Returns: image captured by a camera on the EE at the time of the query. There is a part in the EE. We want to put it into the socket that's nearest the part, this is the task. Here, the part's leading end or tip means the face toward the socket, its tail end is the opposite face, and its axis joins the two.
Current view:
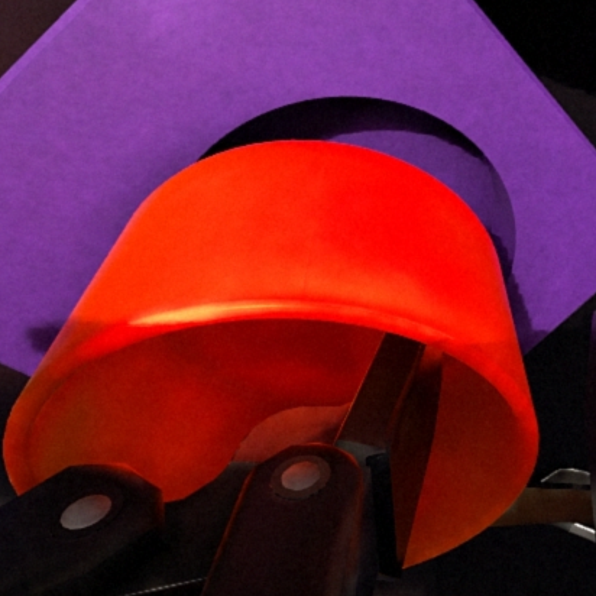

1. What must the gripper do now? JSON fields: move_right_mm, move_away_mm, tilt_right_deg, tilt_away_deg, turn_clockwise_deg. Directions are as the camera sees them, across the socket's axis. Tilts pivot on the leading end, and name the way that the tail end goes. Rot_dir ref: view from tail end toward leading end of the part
{"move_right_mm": 5.3, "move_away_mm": 1.6, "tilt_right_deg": 9, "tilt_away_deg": -10, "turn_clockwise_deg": 0}
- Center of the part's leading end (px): (324, 285)
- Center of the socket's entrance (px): (353, 262)
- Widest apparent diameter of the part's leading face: 369 px
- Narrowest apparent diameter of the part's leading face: 259 px
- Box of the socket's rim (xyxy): [160, 96, 514, 393]
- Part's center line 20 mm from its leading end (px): (310, 386)
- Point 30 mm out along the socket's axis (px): (372, 371)
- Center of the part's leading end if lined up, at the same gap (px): (358, 289)
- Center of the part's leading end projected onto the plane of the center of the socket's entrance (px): (321, 258)
